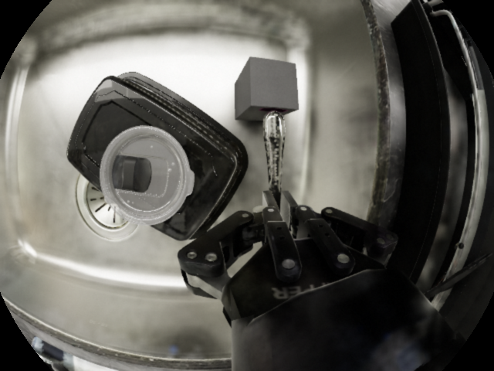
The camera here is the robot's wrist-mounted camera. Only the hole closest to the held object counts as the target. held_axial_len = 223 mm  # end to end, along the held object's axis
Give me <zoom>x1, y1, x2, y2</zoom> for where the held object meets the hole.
<zoom>220, 90, 340, 210</zoom>
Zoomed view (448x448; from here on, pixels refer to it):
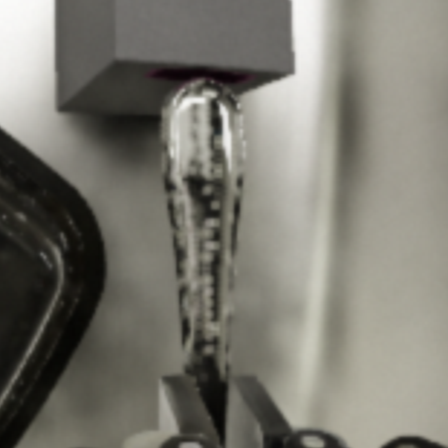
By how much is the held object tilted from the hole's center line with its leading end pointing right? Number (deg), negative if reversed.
-1
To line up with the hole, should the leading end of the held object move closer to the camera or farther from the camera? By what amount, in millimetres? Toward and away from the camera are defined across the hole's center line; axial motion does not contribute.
Can't tell exactly from this view: somewhere between 4.0 mm closer and 11.0 mm farther. A closer look or another angle would help.
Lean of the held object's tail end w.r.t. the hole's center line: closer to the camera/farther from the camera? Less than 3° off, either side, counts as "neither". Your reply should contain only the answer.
neither
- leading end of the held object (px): [201, 79]
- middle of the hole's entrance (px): [201, 76]
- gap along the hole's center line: 1.7 mm
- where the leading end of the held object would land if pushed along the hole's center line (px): [201, 72]
